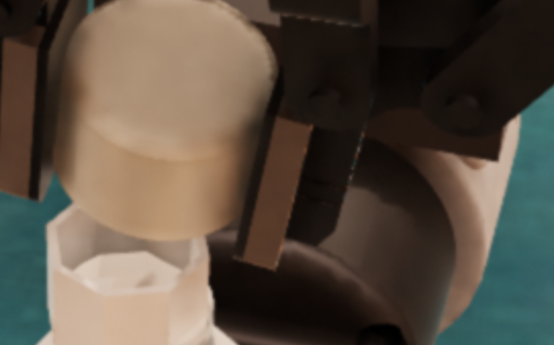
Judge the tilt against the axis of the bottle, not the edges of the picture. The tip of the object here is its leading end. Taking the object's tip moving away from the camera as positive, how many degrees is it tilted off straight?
11.8°

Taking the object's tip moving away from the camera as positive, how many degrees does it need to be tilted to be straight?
-11.8°

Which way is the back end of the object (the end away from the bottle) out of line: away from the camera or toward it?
Toward it

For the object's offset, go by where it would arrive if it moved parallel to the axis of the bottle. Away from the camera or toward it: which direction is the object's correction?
Away from the camera.

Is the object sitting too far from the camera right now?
No

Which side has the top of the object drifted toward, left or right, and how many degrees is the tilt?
Right, 4.6°

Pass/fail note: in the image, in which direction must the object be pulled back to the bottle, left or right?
Left
